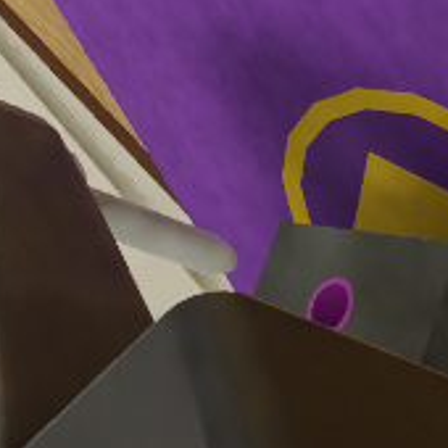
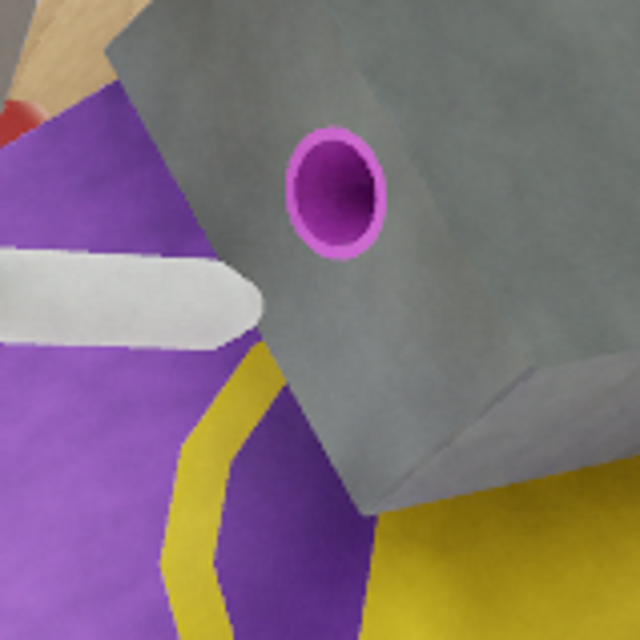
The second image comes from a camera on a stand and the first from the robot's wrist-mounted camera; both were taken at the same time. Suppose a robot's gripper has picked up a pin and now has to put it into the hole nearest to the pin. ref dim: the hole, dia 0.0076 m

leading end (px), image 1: x=231, y=262
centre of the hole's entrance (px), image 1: x=329, y=307
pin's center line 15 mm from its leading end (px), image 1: x=154, y=233
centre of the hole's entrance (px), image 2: x=335, y=193
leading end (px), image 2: x=247, y=306
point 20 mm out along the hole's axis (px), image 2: x=142, y=220
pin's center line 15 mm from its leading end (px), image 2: x=98, y=299
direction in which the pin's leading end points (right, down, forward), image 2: [0.66, 0.06, 0.75]
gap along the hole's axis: 13.8 mm
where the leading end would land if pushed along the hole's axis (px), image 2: x=378, y=284
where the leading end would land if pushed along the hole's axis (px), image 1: x=300, y=296

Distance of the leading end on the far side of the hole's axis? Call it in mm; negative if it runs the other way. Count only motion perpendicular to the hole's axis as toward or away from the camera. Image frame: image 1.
7.3

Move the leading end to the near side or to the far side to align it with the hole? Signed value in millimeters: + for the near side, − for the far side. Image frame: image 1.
7.3

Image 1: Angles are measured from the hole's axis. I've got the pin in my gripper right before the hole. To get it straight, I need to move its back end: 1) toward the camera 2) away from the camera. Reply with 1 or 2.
2

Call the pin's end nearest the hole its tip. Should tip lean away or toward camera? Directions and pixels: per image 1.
toward

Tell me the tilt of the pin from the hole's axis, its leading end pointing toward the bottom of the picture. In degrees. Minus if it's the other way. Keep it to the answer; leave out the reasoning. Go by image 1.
-5

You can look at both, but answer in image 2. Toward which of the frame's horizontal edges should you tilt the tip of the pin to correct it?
Toward the top edge

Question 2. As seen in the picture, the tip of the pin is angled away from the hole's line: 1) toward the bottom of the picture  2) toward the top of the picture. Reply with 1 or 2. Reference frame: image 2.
1
